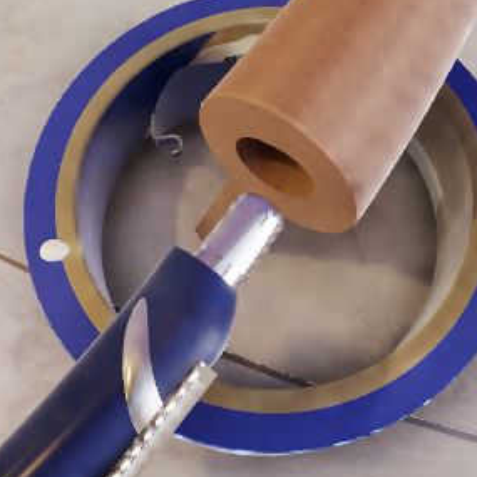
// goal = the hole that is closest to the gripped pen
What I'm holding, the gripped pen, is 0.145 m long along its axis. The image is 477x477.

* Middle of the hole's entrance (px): (274, 168)
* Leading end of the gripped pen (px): (266, 203)
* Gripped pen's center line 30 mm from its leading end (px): (93, 419)
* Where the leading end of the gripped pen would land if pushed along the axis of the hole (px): (307, 150)

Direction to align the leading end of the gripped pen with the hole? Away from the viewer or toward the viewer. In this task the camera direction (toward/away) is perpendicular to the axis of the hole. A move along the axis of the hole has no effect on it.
Away

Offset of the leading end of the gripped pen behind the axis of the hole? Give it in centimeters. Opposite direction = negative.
-1.01

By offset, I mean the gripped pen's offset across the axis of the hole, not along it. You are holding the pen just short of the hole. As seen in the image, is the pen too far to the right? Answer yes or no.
Yes

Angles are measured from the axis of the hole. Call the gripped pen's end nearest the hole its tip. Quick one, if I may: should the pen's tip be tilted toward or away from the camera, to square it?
Away
